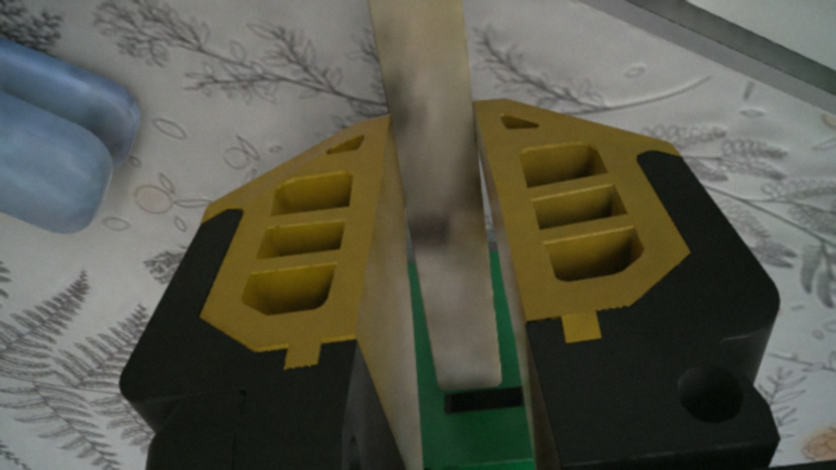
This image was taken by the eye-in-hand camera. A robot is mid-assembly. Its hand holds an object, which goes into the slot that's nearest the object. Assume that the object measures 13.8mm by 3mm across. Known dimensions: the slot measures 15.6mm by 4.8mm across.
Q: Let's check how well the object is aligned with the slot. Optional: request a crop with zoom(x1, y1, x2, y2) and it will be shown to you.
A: zoom(350, 220, 590, 460)
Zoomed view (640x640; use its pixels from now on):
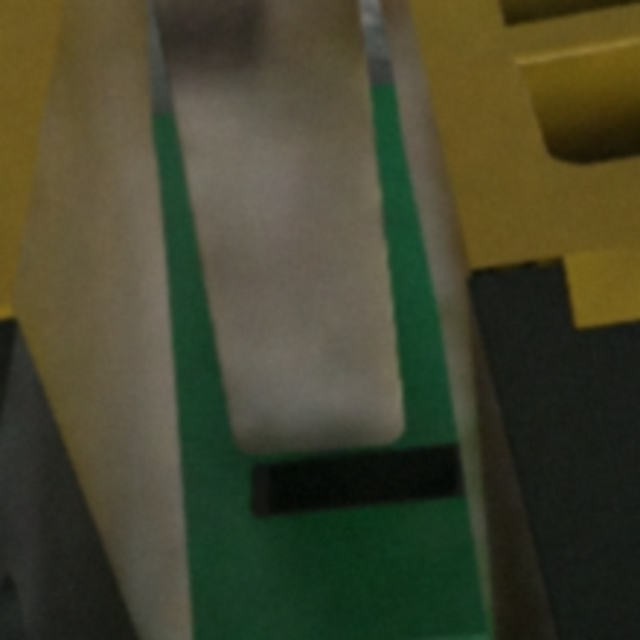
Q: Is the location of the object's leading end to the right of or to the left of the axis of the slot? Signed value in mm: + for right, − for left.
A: -2.4
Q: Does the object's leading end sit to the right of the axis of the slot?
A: No
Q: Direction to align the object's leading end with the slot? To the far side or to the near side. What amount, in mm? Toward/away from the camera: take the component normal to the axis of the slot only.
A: Near side, 2.4 mm
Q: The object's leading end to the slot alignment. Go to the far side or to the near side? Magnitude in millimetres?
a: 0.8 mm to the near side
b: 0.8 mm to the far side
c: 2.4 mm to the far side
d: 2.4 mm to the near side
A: d
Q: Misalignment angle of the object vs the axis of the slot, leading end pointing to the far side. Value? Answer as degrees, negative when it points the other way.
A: 1
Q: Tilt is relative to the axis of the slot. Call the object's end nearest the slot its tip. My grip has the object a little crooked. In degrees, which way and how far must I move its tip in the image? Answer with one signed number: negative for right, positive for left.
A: -4°
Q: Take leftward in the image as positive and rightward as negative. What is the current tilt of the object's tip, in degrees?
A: 4°
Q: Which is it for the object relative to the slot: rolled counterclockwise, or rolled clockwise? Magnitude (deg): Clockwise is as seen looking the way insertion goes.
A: Counterclockwise, 2°
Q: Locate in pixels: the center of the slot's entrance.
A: [361, 479]
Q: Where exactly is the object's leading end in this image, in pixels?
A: [319, 437]
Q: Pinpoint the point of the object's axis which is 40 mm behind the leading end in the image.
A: [269, 84]
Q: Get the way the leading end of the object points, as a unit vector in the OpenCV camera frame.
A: [0.13, 0.73, 0.67]
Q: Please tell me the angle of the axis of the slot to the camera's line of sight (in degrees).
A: 38°
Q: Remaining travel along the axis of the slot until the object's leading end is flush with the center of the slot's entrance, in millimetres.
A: 3.6 mm
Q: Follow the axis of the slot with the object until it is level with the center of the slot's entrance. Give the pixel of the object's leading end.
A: [327, 464]
